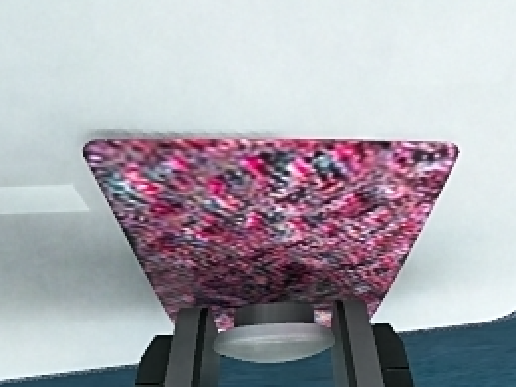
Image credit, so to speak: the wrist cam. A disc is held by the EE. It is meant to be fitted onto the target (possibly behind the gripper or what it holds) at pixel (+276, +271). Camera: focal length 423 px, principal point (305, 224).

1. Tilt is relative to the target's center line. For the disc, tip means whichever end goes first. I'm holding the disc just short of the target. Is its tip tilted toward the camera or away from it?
Toward the camera.
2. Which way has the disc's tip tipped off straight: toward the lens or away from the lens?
Toward the lens, by 12°.
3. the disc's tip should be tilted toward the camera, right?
no
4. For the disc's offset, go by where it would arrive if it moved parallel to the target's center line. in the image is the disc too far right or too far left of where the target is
too far left
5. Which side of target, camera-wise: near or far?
Far.
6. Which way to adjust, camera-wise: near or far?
Near.
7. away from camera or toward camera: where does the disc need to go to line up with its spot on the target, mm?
toward camera, 12.2 mm
